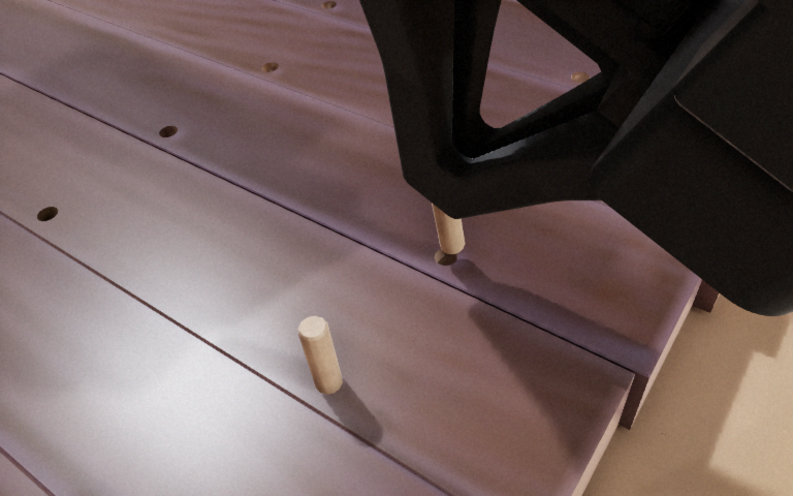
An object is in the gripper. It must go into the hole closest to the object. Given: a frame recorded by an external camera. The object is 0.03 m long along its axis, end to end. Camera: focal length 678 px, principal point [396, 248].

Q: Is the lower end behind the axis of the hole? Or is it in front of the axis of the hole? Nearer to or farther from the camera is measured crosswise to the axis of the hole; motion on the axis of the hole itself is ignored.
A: In front
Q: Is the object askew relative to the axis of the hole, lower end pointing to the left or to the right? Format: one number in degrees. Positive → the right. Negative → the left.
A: 5.9
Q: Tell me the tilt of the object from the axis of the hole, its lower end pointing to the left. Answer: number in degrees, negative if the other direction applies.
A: -5.9
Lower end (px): [452, 246]
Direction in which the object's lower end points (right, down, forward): [0.18, 0.69, 0.70]
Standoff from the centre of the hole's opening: 4 mm
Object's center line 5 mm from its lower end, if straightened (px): [452, 231]
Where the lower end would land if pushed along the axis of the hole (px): [453, 258]
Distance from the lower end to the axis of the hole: 2 mm
